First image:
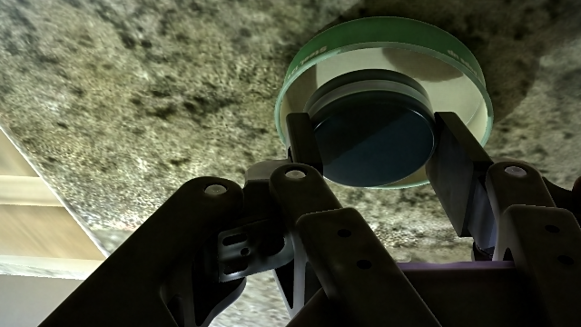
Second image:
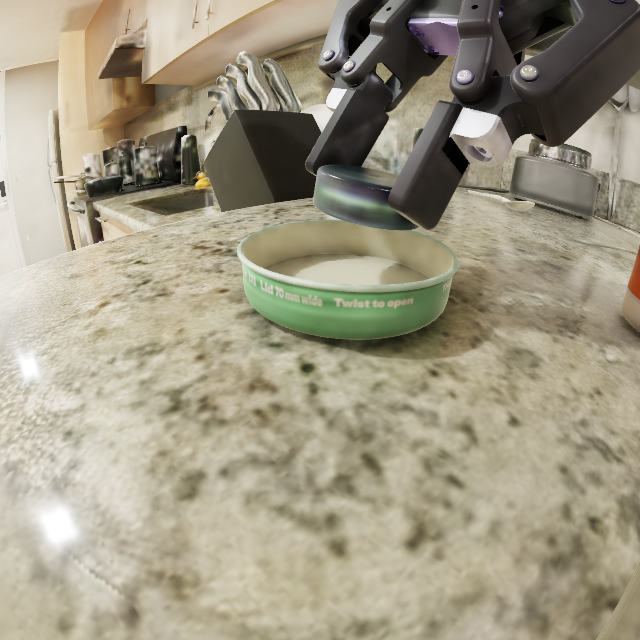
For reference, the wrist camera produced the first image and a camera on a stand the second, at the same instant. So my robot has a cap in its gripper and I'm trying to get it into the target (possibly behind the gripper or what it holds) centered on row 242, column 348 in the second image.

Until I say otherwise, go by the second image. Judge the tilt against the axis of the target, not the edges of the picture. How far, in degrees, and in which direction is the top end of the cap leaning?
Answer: 7° to the right

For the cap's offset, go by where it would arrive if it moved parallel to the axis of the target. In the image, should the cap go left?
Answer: Yes

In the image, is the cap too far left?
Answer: No

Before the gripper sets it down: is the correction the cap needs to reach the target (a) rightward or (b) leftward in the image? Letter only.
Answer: b

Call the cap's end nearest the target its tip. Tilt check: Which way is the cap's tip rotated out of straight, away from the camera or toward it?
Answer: The tip is rotated 4° away from the camera.

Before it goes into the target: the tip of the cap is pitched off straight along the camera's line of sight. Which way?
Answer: Away from the lens

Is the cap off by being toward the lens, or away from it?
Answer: Away from the lens, 14 mm.
